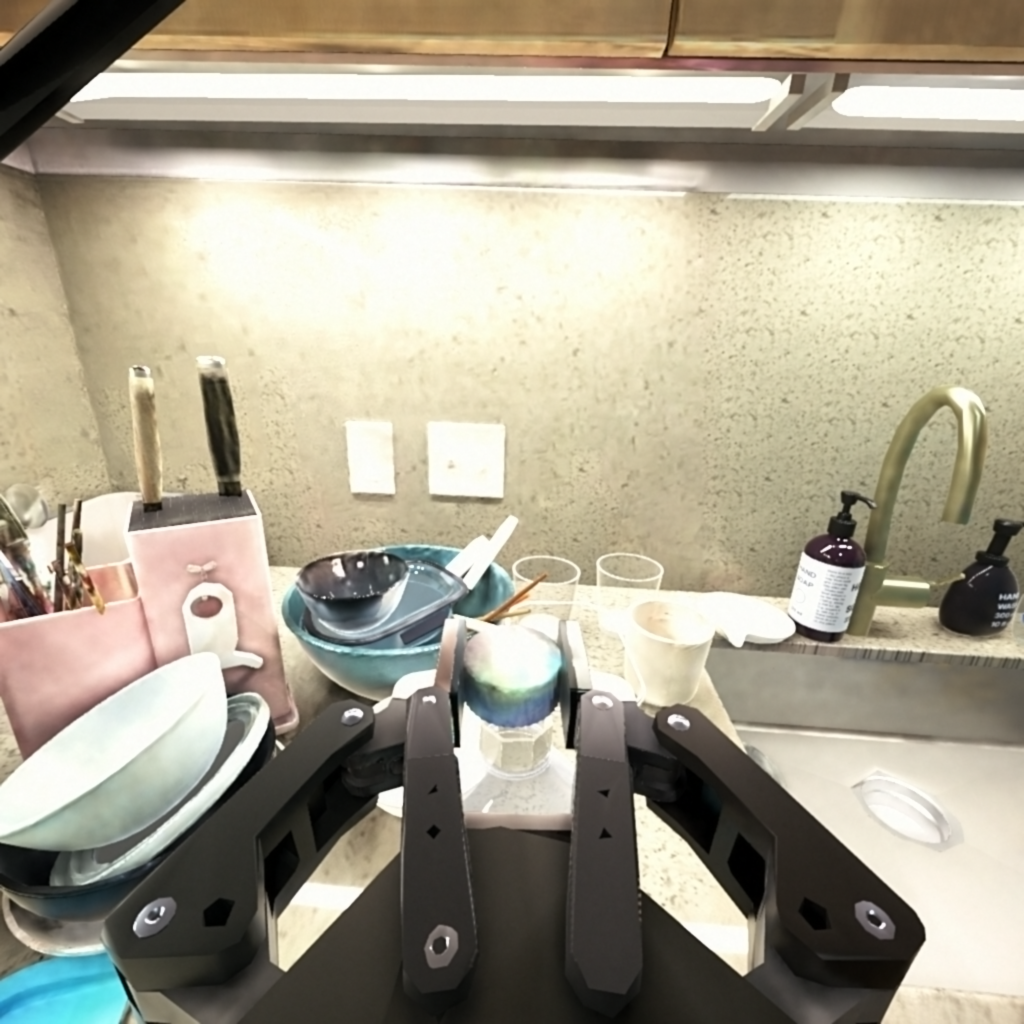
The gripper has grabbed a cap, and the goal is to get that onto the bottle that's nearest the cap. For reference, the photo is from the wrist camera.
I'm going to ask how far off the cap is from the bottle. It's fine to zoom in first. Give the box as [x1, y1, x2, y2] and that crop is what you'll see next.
[370, 590, 620, 840]
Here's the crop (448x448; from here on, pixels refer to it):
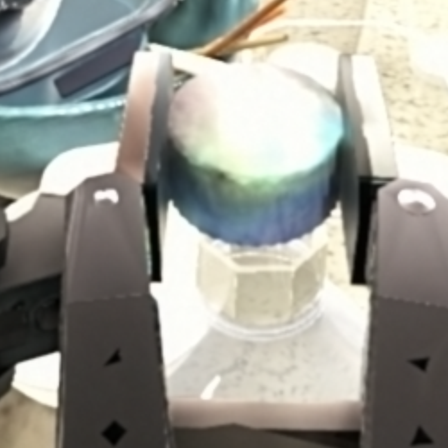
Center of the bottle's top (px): (261, 222)
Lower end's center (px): (253, 178)
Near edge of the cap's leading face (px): (249, 249)
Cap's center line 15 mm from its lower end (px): (256, 114)
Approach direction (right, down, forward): [-0.04, 0.95, 0.32]
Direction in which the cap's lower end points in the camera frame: [-0.04, 0.92, 0.39]
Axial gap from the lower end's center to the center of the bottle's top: 1.8 cm
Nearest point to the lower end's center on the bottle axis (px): (264, 147)
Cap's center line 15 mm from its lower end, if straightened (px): (256, 111)
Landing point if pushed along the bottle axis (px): (250, 254)
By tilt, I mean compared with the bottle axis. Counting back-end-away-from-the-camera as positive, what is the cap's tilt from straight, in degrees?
-4 degrees
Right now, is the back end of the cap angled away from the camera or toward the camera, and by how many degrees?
Toward the camera, 4 degrees
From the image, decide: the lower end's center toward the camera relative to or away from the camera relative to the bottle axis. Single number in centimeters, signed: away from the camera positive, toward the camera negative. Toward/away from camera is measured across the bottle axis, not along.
-0.9
